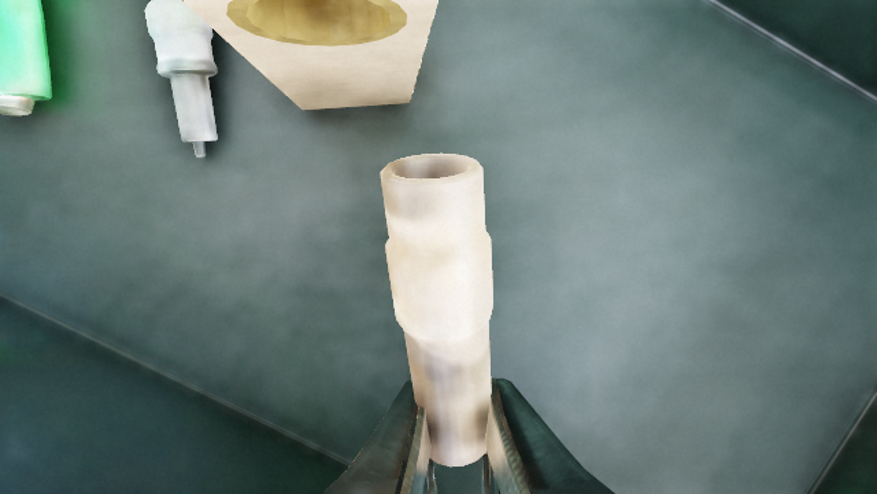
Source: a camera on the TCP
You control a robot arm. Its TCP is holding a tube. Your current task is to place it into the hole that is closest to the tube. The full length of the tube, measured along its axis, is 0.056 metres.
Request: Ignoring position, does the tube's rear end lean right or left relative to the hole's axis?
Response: right
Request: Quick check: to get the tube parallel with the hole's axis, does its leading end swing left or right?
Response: right
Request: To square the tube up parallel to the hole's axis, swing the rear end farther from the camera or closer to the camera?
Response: closer
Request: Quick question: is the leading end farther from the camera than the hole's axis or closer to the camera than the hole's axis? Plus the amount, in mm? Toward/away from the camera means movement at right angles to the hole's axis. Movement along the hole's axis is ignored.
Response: closer, 1.6 mm
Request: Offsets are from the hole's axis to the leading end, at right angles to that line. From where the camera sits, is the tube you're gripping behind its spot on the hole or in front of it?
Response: In front
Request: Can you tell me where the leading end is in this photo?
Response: (430, 162)
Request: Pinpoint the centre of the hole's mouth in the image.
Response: (322, 20)
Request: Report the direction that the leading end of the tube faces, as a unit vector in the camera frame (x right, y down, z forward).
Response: [-0.08, -0.89, -0.45]
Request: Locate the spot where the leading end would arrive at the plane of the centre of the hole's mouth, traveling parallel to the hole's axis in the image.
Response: (418, 11)
